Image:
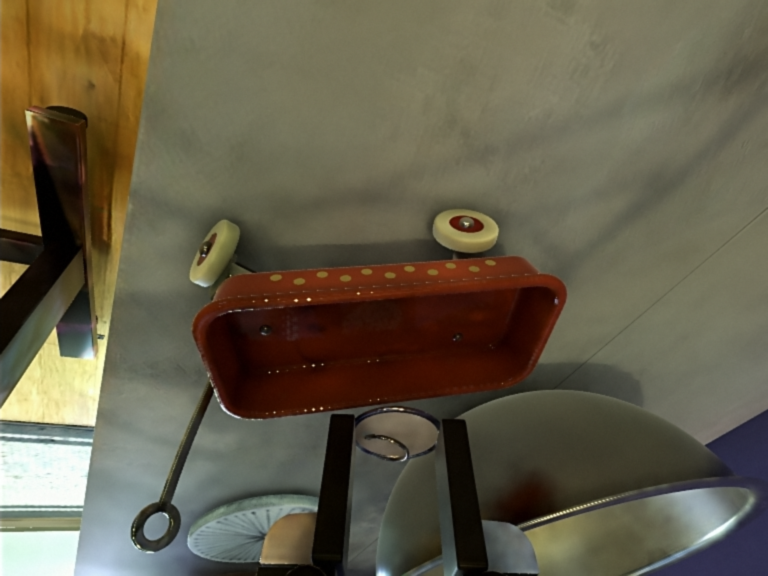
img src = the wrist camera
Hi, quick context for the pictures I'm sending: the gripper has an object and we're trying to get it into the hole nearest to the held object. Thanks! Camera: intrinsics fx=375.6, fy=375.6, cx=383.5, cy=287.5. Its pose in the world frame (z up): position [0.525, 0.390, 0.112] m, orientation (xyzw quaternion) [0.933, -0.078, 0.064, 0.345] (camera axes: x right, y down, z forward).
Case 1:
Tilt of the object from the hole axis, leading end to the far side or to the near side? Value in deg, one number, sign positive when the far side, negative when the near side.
1.6
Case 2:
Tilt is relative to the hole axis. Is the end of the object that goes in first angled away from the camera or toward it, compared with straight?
away
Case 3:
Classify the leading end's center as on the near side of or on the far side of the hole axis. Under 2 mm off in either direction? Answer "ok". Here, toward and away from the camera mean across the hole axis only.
Far side
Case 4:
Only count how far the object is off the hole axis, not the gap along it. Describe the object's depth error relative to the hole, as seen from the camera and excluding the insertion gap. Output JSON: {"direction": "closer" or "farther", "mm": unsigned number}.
{"direction": "farther", "mm": 26.9}
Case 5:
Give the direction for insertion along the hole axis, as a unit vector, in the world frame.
[0.00, 0.00, -1.00]
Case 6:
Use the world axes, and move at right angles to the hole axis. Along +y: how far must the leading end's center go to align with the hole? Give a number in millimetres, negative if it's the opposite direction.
27.1
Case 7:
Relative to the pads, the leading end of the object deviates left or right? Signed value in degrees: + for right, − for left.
-0.4
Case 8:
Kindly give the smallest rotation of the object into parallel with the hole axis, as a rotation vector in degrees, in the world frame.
[1, 11, 0]
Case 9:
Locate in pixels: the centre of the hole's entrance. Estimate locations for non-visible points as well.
[391, 355]
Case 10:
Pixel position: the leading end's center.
[393, 429]
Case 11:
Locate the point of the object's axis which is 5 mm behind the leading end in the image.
[393, 444]
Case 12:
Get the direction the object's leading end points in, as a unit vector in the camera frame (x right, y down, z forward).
[0.02, -0.64, 0.76]
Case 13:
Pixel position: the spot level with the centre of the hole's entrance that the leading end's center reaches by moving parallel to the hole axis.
[389, 408]
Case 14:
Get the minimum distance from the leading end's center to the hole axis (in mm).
27.2
